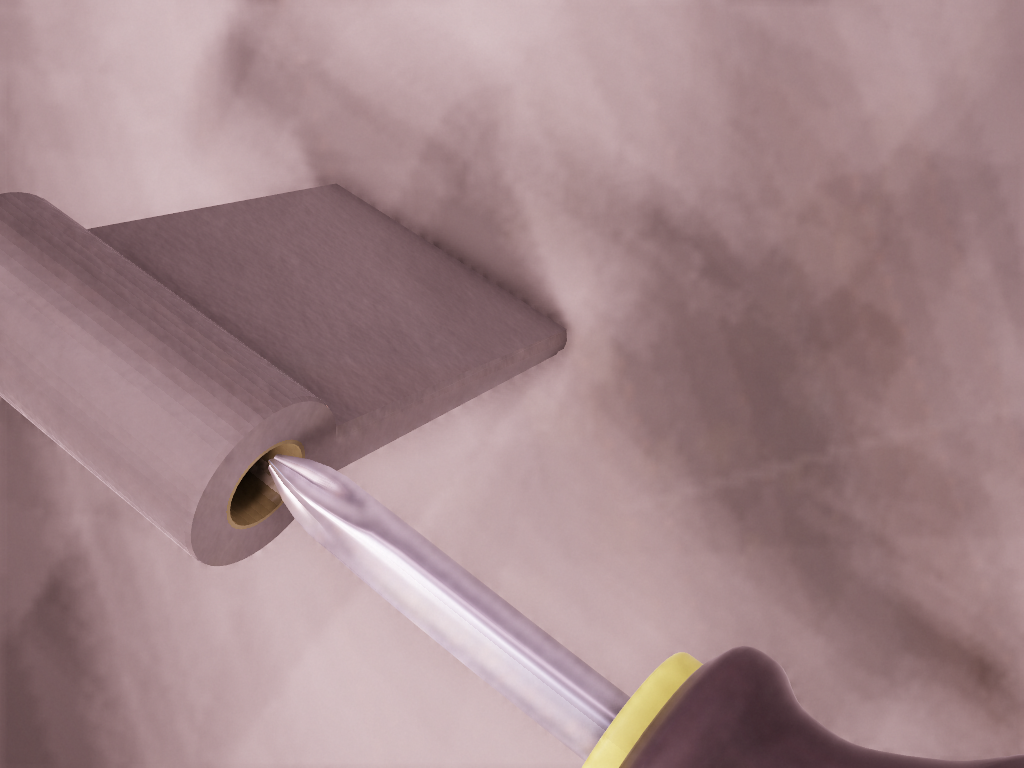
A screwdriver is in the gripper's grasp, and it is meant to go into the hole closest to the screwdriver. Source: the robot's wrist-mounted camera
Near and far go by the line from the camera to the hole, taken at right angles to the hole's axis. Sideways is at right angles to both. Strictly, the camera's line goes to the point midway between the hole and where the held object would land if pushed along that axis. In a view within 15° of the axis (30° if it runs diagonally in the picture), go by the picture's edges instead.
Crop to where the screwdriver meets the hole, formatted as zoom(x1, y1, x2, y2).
zoom(210, 320, 600, 710)
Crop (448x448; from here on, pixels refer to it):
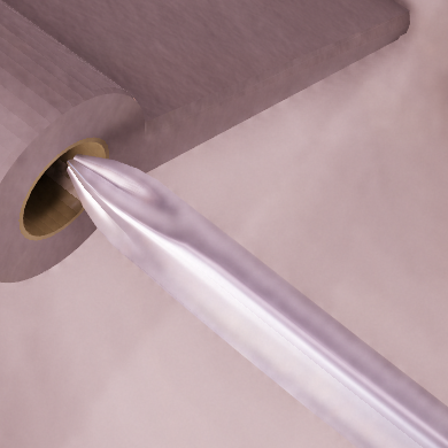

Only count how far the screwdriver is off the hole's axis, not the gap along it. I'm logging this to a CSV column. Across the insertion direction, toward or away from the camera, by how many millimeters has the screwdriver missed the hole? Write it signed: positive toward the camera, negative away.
2

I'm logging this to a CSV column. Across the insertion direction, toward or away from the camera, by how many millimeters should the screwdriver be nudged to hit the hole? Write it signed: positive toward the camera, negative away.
-2

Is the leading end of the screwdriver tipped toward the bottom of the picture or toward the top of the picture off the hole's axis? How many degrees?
up, 1.1°

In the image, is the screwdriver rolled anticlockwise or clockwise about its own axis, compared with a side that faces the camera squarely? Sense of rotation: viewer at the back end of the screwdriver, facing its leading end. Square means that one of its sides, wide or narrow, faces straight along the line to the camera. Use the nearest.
clockwise

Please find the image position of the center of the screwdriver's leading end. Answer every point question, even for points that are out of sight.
(72, 162)

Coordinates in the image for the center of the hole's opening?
(65, 189)

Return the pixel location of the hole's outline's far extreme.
(86, 204)

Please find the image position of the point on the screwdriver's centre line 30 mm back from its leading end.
(369, 401)

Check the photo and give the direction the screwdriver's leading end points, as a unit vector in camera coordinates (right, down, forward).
[-0.76, -0.53, 0.37]

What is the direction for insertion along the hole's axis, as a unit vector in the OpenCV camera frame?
[-0.77, -0.52, 0.37]

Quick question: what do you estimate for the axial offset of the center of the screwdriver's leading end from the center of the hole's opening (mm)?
0 mm

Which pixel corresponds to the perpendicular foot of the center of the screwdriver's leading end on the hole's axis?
(67, 190)

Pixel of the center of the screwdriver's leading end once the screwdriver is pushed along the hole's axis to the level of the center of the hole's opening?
(70, 161)

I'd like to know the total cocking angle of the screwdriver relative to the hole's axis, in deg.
1.1°
